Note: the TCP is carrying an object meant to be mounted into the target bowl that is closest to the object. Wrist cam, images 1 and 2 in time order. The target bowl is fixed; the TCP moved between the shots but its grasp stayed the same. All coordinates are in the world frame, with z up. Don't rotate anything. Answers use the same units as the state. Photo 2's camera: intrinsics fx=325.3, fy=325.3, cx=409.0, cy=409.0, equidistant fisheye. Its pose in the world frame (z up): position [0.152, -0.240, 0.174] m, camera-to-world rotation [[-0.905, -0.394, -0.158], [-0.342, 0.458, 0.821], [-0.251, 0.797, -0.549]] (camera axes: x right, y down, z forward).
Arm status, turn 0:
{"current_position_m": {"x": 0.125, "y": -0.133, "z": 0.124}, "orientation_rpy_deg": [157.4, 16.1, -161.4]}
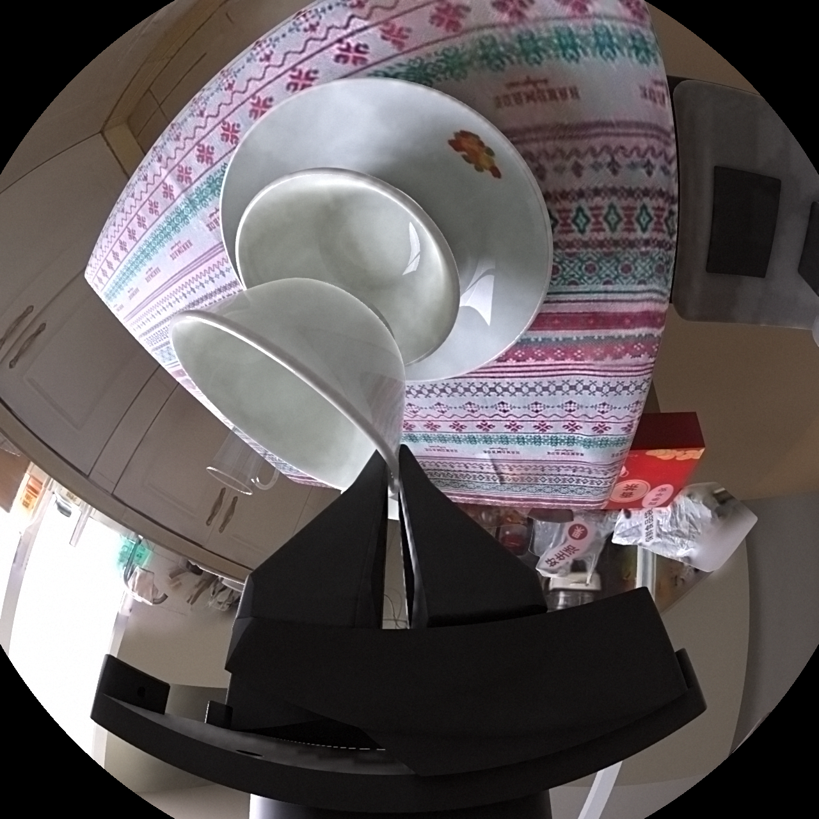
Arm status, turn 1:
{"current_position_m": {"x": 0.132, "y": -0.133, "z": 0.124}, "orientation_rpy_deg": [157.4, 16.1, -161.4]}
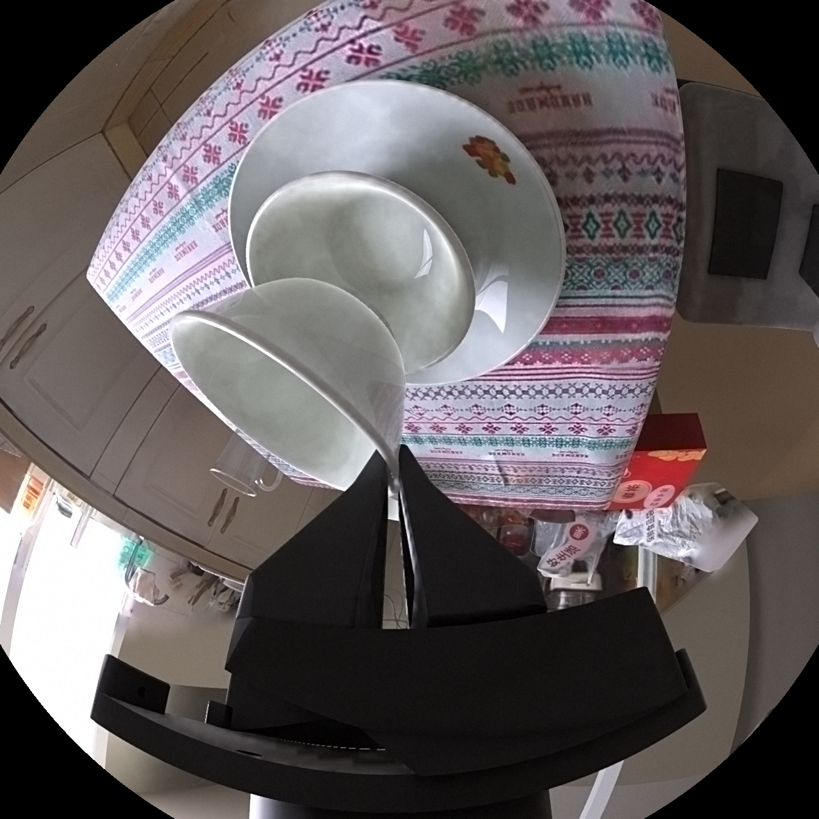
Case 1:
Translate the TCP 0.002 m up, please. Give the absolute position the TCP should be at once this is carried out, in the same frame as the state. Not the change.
{"x": 0.132, "y": -0.133, "z": 0.126}
